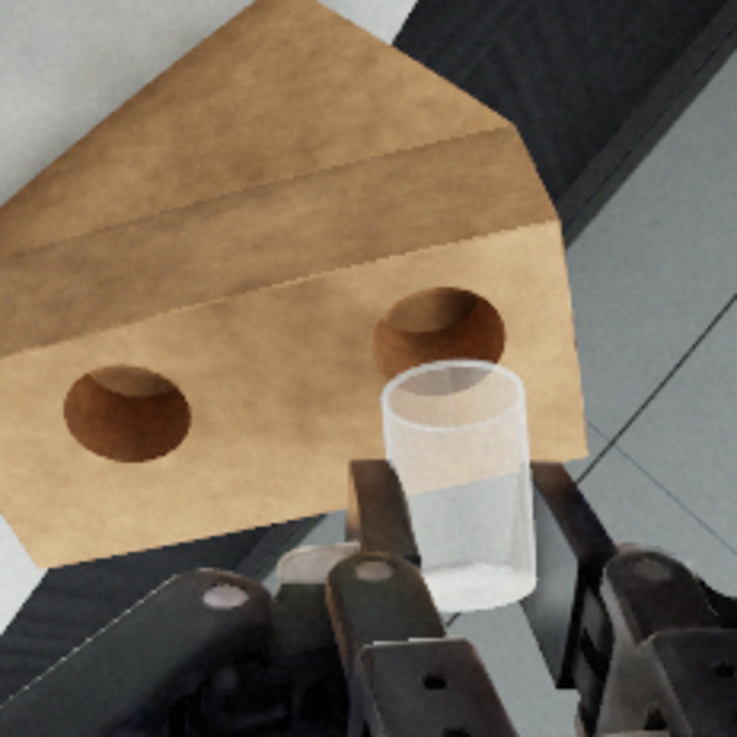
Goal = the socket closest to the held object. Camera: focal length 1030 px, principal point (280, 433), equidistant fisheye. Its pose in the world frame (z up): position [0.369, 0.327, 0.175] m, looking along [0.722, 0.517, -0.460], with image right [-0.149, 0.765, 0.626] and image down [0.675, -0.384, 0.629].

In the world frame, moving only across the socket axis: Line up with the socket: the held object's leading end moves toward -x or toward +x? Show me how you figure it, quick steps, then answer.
Move to the right ≈ -0.4 mm, along [-0.41, 0.73, 0.55]
Move away from the viewer ≈ 2.2 mm, along [0.91, 0.26, 0.33]
x: -0.4 × -0.41 + 2.2 × 0.91 = 2.2 mm
Final answer: +x
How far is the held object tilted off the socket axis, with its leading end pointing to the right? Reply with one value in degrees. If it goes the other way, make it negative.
7
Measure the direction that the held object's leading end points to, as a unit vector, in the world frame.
[-0.28, 0.58, -0.76]
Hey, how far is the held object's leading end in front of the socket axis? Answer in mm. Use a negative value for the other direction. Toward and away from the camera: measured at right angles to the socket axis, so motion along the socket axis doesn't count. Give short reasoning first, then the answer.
Leading end at (452, 395), socket at (439, 343)
Gap along the axis ≈ 17.5 mm
Pushed straight in, it lands at (439, 334)
Its miss has a component of 9.5 px toward the viewer
Scale that way ≈ 4.4 px/mm
Offset = 9.5 / 4.4 = 2.2 mm
Final answer: 2.2
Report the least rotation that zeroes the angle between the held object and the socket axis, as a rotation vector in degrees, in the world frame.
[2, -17, -14]
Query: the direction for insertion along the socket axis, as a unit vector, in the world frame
[0.09, 0.63, -0.77]
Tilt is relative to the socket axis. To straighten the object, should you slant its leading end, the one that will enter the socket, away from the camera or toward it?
away
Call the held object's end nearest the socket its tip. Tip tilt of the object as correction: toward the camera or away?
As correction, the tip should be tilted 21° away from the camera.
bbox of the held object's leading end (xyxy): [381, 359, 524, 427]
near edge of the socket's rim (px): (426, 289)
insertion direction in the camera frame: [-0.01, -0.66, 0.75]
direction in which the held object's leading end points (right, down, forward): [0.01, -0.89, 0.45]
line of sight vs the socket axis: 38 degrees
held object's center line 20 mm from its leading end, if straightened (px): (470, 478)
